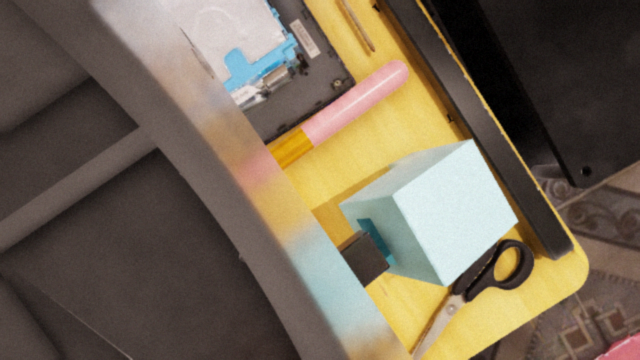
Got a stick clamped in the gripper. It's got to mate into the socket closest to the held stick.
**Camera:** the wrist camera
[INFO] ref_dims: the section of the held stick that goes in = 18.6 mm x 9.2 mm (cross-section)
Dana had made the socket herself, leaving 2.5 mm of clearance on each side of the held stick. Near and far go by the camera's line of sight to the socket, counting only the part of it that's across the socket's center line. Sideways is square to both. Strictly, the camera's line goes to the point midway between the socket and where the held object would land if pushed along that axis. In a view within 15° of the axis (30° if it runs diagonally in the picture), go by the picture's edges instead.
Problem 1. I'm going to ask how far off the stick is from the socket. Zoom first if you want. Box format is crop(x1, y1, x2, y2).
crop(320, 210, 420, 310)
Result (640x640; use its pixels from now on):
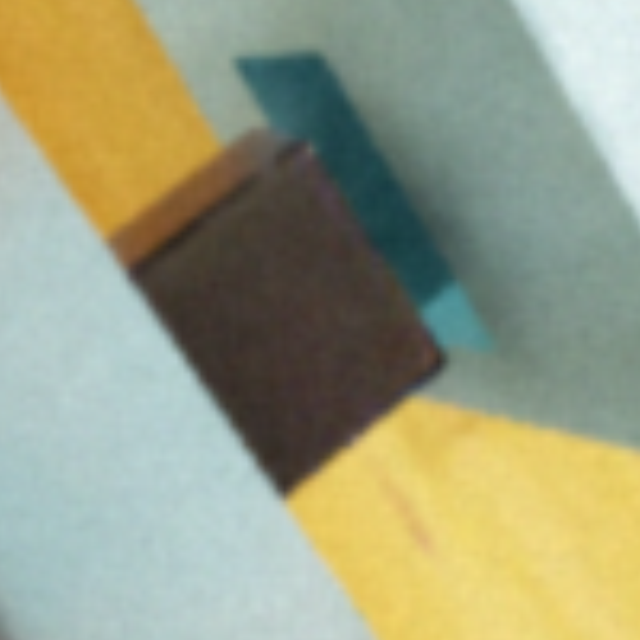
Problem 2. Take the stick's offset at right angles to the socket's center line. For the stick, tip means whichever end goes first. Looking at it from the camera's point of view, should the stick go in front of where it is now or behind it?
behind
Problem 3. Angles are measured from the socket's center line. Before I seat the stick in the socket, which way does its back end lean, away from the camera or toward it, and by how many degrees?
Away from the camera, by 11 degrees.
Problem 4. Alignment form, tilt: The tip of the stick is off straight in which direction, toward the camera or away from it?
The tip is off straight by 11° toward the camera.
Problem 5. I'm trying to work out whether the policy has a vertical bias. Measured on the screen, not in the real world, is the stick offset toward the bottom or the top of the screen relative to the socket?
Bottom
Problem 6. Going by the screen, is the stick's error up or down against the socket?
The error is down on the screen.
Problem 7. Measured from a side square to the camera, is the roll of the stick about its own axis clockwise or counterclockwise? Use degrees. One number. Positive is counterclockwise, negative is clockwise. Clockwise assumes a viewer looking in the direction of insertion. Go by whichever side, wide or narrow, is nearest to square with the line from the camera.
-20
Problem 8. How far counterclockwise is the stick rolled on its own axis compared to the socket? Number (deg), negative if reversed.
-1
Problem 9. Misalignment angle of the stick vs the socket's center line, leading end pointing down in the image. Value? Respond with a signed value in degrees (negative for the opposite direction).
0
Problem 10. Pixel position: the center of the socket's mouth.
[358, 199]
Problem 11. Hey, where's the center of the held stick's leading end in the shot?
[356, 238]
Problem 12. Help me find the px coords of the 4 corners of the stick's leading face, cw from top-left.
[260, 120], [306, 135], [457, 363], [402, 333]
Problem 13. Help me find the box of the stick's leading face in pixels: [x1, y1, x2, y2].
[260, 120, 457, 363]
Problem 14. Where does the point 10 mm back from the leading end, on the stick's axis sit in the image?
[237, 329]
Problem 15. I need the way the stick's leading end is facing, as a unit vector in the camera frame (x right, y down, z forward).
[0.81, -0.56, 0.18]
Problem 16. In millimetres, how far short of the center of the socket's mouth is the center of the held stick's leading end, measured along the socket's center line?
3.8 mm
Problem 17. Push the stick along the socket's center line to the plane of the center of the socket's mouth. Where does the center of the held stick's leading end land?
[397, 206]
